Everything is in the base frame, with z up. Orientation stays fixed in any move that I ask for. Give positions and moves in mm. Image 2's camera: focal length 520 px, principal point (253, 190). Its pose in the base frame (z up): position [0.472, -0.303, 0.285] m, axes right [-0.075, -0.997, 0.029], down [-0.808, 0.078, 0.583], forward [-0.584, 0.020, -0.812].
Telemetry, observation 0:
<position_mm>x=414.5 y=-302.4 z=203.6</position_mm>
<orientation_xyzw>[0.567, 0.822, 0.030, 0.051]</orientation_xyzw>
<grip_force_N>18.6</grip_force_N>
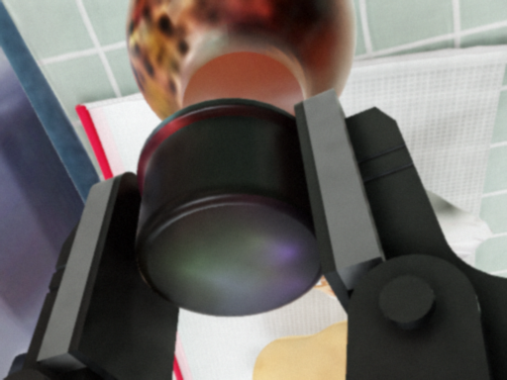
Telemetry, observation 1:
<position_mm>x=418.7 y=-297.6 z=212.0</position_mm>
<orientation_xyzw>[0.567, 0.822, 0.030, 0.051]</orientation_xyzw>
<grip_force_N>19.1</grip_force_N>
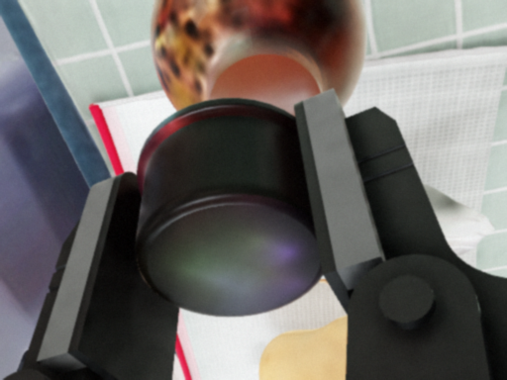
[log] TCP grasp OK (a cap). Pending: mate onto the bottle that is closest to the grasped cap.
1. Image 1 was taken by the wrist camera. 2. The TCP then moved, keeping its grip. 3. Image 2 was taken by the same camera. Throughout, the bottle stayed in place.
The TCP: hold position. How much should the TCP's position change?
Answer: x=0.0 y=0.0 z=0.0
